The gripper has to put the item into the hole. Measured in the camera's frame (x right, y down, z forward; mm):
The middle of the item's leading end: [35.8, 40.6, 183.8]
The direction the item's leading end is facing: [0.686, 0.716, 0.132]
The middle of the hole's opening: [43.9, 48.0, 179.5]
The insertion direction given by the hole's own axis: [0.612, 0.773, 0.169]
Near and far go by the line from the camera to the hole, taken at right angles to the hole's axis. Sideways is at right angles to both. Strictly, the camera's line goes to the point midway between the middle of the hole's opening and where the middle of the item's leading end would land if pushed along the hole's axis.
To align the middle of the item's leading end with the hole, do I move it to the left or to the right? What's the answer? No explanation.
right
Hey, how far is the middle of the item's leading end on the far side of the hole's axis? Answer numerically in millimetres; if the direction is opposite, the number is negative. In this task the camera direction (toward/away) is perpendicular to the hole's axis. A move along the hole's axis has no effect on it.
+6
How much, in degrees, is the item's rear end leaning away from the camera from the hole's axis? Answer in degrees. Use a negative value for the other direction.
+2
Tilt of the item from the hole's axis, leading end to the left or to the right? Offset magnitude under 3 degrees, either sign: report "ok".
right
